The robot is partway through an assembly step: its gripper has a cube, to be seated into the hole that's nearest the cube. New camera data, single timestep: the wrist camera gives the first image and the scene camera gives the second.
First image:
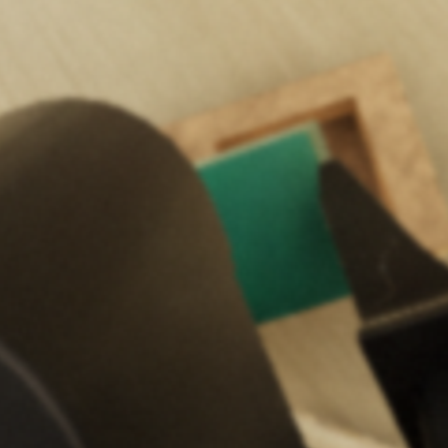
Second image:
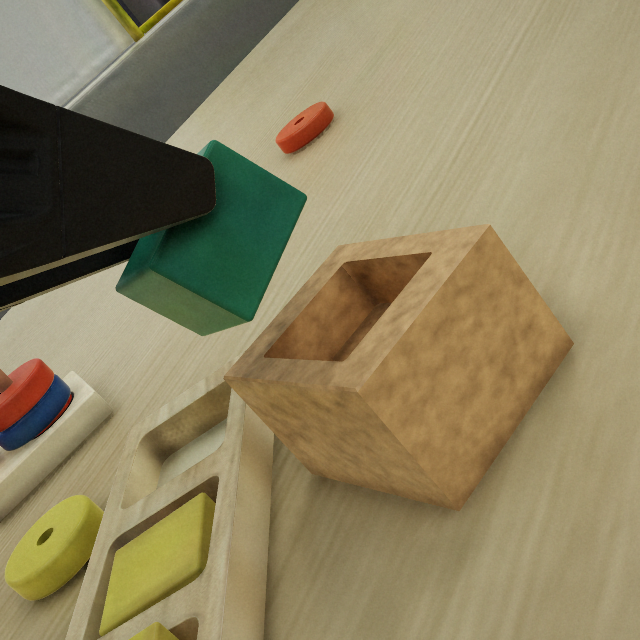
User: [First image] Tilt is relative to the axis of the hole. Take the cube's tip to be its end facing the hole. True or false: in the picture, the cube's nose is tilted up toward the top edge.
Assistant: True
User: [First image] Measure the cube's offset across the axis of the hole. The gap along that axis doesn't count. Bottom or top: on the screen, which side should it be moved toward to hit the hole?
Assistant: top
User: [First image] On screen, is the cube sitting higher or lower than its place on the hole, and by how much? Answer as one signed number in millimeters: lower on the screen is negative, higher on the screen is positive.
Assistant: -9.6 mm
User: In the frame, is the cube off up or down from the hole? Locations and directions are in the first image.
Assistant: down
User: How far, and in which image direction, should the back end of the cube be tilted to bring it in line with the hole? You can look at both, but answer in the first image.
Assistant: 4° to the right
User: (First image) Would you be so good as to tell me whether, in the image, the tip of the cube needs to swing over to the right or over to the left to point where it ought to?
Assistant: It needs to swing 4° over to the left.
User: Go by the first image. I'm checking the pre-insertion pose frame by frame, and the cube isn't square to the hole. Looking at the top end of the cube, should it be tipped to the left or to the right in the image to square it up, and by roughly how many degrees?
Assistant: To the right, about 4°
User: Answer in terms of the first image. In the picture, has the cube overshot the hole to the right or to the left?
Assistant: It has overshot to the left.
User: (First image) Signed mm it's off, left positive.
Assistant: 7.5 mm
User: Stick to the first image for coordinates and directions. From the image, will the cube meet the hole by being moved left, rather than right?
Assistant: No
